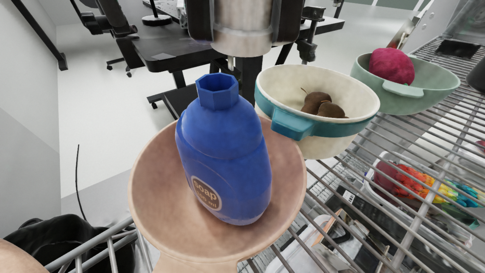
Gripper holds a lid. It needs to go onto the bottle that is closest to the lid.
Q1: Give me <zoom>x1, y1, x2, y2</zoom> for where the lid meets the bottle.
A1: <zoom>160, 0, 330, 170</zoom>
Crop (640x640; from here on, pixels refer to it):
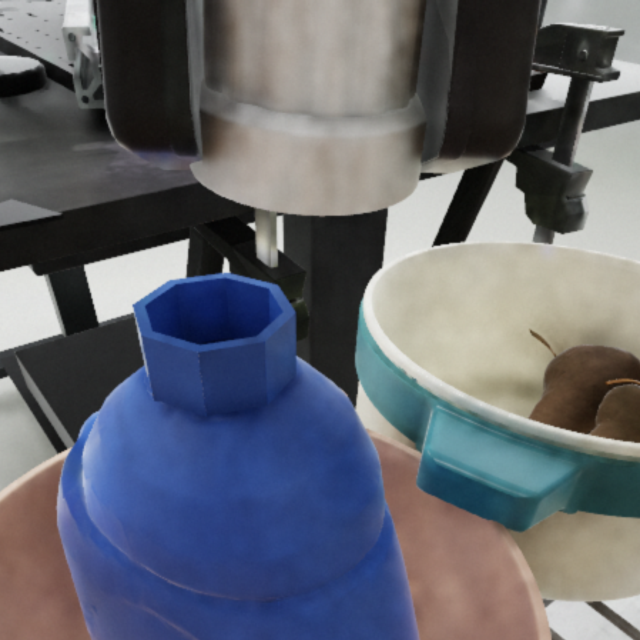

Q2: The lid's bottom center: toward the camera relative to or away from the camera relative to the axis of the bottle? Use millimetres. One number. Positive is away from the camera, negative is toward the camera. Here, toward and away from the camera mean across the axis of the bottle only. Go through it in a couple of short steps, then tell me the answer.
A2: Bottom at (304, 171), bottle at (214, 307)
Gap along the axis ≈ 14.0 mm
Pushed straight on, it lands at (304, 295)
Its miss has a component of 9.4 px away from the camera
Scale that way ≈ 3.94 px/mm
Offset = 9.4 / 3.94 = 2.4 mm
Final answer: +2.4

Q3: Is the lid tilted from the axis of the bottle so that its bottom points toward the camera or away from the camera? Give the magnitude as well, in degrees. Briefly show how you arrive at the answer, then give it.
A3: If it were straight, the lid would be seen about 73° from end-on
It's seen about 72° from end-on
Its back end leans 73 - 72 = 1° toward the camera, so its bottom points away from the camera
Final answer: away, 1 degree

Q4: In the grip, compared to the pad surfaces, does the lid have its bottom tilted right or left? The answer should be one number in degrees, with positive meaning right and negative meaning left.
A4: -2

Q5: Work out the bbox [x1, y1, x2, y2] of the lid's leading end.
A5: [190, 135, 417, 217]

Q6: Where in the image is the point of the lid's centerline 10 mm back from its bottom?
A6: (311, 57)

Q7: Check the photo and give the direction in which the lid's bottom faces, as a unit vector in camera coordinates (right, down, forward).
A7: [-0.07, 0.68, 0.73]

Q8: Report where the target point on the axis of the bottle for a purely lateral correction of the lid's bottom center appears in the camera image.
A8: (200, 181)

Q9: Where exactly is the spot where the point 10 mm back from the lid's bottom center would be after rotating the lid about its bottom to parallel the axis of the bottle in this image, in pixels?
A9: (305, 56)

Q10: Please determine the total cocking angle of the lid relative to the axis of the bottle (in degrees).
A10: 4 degrees
